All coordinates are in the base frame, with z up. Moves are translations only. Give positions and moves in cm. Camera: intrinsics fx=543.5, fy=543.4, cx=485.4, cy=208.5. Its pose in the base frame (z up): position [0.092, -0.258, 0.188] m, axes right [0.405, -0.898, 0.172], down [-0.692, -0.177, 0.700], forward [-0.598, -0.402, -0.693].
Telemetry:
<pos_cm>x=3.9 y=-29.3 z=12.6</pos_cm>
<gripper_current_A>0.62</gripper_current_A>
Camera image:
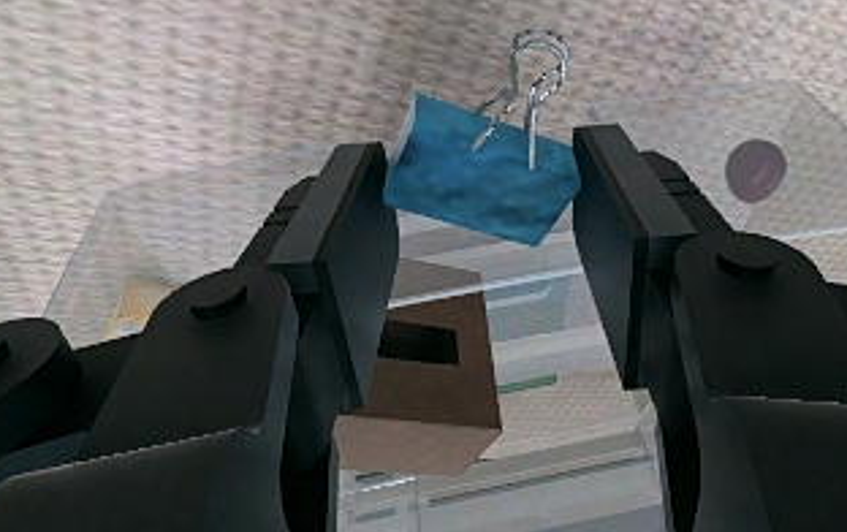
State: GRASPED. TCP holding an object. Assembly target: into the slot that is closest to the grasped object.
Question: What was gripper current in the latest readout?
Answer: 0.62 A

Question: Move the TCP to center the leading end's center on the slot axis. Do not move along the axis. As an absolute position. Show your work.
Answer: Now at x=3.9 y=-29.3 z=12.6
Move by x=0.0 y=-1.3 z=-1.6
x: 3.9 + 0.0 = 3.9
y: -29.3 - 1.3 = -30.6
z: 12.6 - 1.6 = 11.0
Final answer: x=3.9 y=-30.6 z=11.0

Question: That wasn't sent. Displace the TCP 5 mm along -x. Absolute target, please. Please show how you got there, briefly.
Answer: Now at x=3.9 y=-29.3 z=12.6
Move by x=-0.5 y=0.0 z=0.0
x: 3.9 - 0.5 = 3.4
y: -29.3 + 0.0 = -29.3
z: 12.6 + 0.0 = 12.6
Final answer: x=3.4 y=-29.3 z=12.6
